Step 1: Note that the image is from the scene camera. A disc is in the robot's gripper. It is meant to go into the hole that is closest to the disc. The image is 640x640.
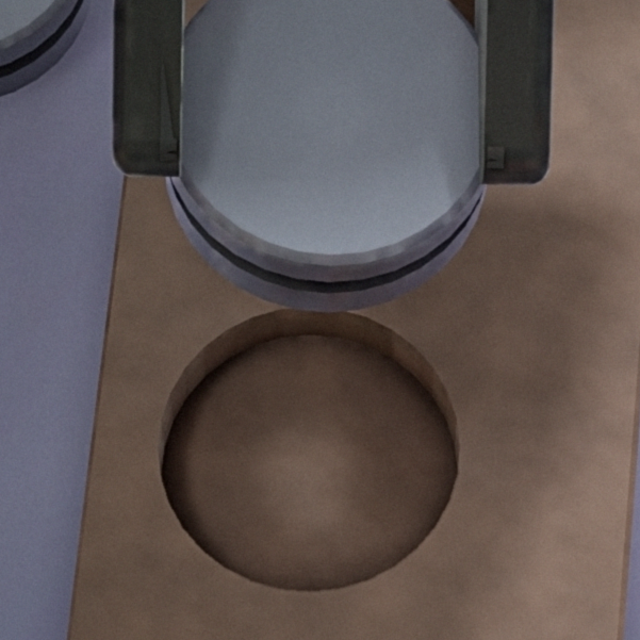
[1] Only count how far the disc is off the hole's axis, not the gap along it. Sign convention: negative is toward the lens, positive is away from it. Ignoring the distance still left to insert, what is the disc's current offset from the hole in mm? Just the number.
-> 10.4
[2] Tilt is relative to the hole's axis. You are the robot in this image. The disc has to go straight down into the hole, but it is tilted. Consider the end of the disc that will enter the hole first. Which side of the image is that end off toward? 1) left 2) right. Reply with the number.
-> 1
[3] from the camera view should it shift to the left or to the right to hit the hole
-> to the left
